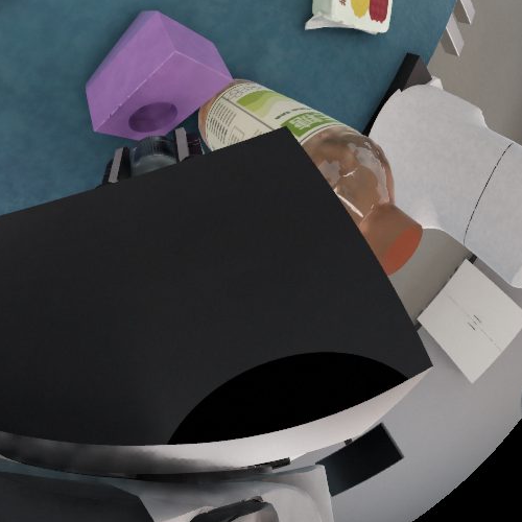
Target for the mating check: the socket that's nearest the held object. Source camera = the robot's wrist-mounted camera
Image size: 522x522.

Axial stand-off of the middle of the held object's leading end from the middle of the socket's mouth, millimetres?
21.1 mm

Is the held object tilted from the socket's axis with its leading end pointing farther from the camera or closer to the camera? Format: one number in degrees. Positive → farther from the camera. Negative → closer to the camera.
20.9

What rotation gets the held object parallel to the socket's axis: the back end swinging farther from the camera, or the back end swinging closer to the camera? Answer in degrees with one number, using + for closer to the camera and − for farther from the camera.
-20.9

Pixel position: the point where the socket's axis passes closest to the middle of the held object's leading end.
(162, 146)

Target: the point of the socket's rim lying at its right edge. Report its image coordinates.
(177, 110)

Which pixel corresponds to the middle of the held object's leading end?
(155, 154)

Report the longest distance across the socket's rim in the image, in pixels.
51 px

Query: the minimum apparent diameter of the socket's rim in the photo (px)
27 px

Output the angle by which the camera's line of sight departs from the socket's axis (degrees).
58.1°

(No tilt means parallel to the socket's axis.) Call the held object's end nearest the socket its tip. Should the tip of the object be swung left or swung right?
It should be swung left.

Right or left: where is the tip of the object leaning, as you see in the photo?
right

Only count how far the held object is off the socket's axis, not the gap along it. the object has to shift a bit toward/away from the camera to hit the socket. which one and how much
toward, 6.9 mm

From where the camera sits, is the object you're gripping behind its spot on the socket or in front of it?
Behind

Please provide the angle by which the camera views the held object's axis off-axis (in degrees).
44.0°

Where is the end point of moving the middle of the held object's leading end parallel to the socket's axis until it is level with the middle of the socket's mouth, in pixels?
(146, 126)

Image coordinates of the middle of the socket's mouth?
(153, 118)

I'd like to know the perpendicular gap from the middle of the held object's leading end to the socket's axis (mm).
8.9 mm
